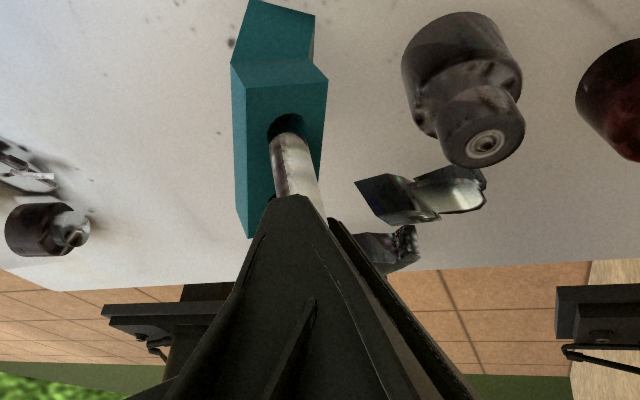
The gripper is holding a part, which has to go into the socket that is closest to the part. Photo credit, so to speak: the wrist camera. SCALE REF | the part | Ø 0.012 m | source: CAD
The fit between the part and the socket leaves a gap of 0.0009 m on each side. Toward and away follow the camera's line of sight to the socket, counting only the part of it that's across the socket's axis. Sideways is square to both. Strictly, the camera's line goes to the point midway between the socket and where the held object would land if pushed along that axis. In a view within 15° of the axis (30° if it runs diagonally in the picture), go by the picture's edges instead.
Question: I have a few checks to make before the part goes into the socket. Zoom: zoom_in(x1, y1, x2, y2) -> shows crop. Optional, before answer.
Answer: zoom_in(200, 70, 330, 200)
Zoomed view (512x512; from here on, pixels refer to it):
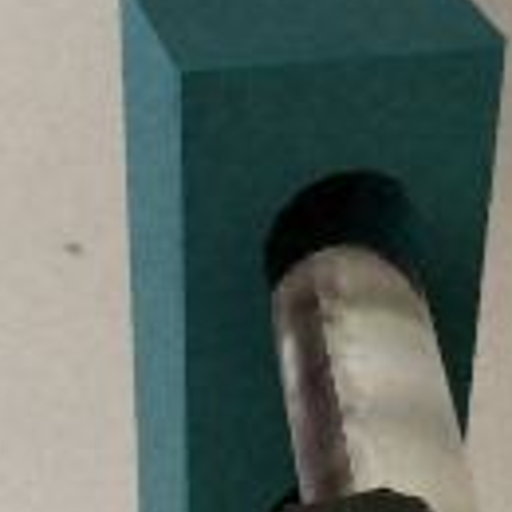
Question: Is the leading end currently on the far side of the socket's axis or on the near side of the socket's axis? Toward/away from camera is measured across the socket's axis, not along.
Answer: far side
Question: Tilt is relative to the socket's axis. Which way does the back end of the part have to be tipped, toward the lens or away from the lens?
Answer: Toward the lens
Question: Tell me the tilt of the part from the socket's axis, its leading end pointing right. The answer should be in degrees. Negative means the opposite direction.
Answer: 13
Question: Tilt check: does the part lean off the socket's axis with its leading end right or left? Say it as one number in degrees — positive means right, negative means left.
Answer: 13
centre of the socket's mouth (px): (347, 250)
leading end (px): (345, 292)
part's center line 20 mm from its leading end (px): (384, 476)
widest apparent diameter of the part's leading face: 153 px
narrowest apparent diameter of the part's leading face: 114 px
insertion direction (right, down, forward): [-0.37, -0.60, 0.71]
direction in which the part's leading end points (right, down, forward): [-0.19, -0.74, 0.64]
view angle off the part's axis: 42°
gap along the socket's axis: 2.6 mm
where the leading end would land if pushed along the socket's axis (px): (334, 275)
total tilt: 14°
